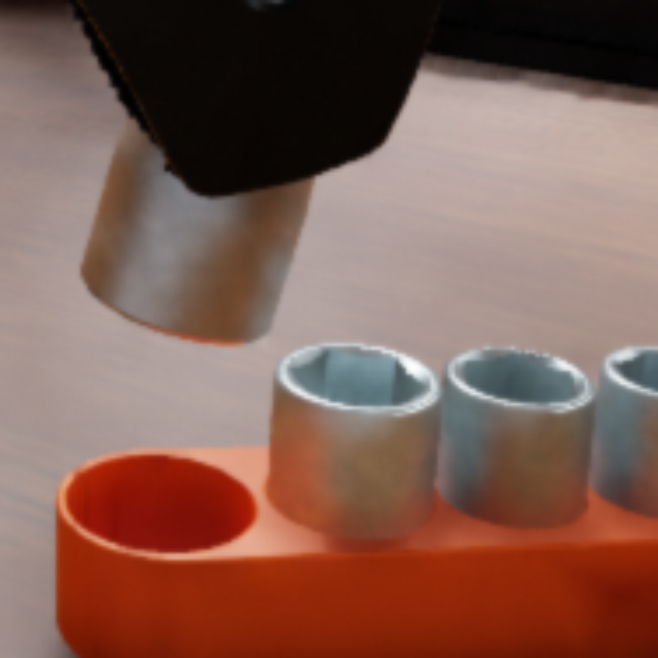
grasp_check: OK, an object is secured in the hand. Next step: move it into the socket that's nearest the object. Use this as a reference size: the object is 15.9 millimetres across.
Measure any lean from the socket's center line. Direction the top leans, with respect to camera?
Away from the camera.
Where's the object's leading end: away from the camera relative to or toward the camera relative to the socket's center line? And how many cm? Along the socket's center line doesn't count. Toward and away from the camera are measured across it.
toward, 0.3 cm
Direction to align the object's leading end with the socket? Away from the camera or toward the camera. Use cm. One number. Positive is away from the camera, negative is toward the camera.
+0.3
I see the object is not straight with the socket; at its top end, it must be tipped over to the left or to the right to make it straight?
It must be tipped to the left.
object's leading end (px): (173, 302)
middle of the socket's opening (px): (160, 501)
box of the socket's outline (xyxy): [67, 455, 254, 551]
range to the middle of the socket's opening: 14.6 cm
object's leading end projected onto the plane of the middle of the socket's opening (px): (164, 520)
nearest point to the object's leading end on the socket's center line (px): (168, 287)
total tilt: 14°
